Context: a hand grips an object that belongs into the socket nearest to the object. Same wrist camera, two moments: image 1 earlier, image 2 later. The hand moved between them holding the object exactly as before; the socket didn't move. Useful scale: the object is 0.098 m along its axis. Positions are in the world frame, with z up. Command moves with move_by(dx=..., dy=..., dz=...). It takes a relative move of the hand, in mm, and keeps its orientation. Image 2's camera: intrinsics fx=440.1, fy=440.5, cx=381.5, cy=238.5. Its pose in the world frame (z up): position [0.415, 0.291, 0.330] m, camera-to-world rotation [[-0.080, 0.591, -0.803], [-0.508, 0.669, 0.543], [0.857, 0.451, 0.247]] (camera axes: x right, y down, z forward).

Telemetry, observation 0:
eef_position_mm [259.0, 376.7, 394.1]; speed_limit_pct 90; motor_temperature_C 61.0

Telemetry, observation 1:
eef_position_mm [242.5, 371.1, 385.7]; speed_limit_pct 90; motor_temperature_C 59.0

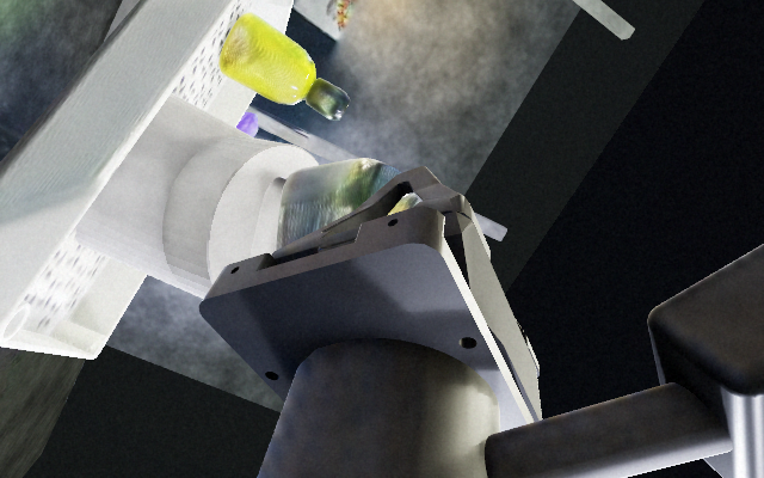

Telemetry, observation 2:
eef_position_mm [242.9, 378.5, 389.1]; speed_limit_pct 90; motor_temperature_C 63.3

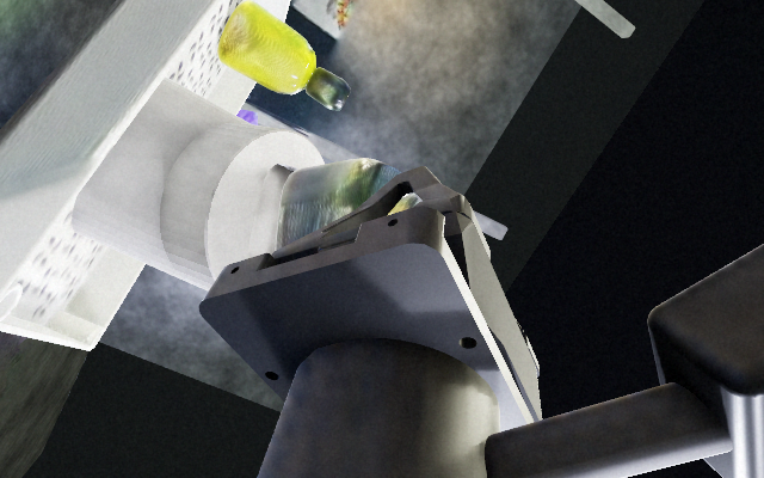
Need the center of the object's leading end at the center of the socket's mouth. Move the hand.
move_by(dx=-2.7, dy=6.7, dz=-13.9)
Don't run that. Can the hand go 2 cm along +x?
move_by(dx=20.0, dy=0.0, dz=0.0)
